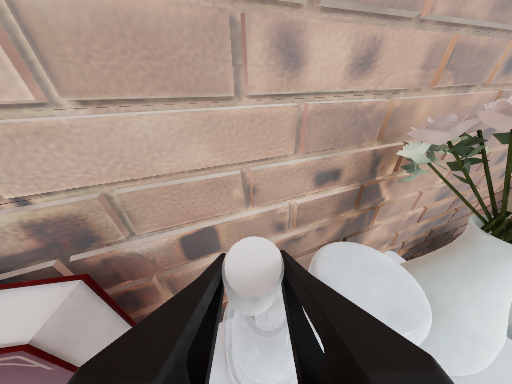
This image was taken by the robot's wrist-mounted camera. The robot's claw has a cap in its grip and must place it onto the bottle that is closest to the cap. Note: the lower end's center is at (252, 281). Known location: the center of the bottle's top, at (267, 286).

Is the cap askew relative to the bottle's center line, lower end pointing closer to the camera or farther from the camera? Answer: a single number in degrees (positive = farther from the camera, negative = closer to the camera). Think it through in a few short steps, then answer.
If it were straight, the cap would be seen about 30° from end-on
It's seen about 18° from end-on
Its back end leans 30 - 18 = 12° closer to the camera, so its lower end points farther from the camera
Final answer: 12

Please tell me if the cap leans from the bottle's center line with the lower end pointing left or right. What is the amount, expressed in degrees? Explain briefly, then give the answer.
Lower end at (252, 281)
20 mm back along its center line: (253, 269)
If it were straight, that would be at (250, 263)
The difference has a component of 2.2 px right
At about 1.63 px/mm, that's 2.2 / 1.63 = 1.3 mm
Its back end leans asin(1.3 / 20) = 4° that way, so its lower end points left
Final answer: 4 deg left
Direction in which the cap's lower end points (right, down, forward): [-0.03, 0.74, 0.67]
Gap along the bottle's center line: 5.7 mm
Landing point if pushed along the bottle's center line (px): (252, 286)
